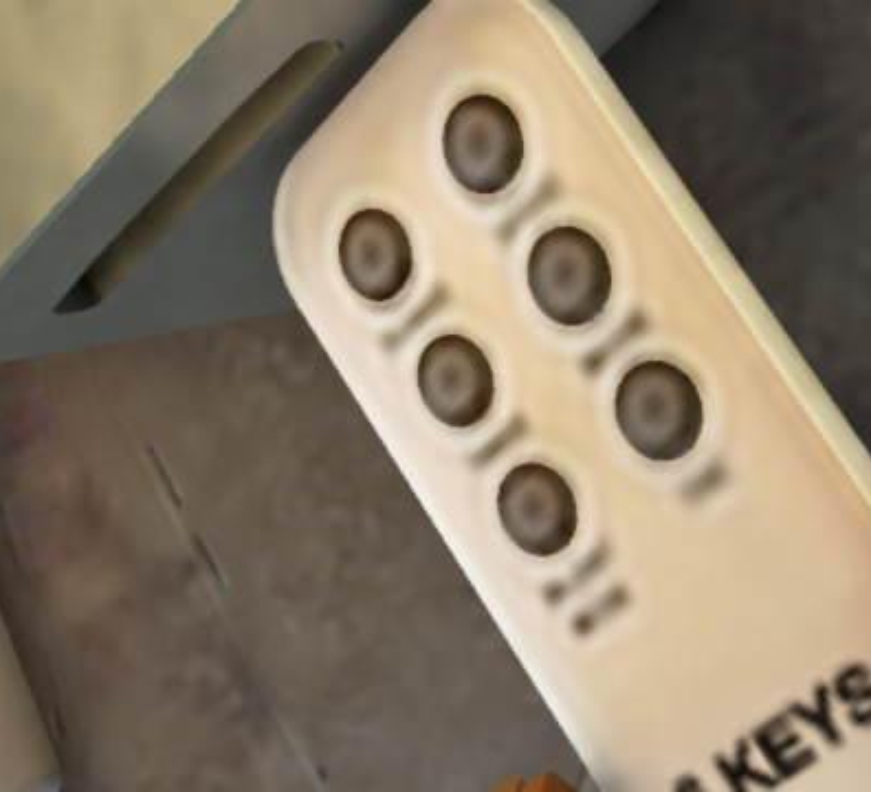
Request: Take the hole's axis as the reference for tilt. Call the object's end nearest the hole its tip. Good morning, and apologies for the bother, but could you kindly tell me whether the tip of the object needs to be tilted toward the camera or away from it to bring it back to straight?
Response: Toward
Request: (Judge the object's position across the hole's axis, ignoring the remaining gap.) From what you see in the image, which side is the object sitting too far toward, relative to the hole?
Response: The right
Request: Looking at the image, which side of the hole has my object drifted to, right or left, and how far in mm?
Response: Right, 18 mm
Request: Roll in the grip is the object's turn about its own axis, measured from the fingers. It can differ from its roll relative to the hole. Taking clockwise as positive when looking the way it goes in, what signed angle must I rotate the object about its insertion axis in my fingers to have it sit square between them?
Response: 7°
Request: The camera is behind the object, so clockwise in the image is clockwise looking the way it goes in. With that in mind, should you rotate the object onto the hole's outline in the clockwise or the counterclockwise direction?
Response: Rotate it in the clockwise direction.
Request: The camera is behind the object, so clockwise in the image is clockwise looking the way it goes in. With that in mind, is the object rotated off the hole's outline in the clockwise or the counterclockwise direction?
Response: It's rotated off in the counterclockwise direction.
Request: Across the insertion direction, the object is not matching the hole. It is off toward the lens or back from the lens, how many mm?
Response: Toward the lens, 4 mm.
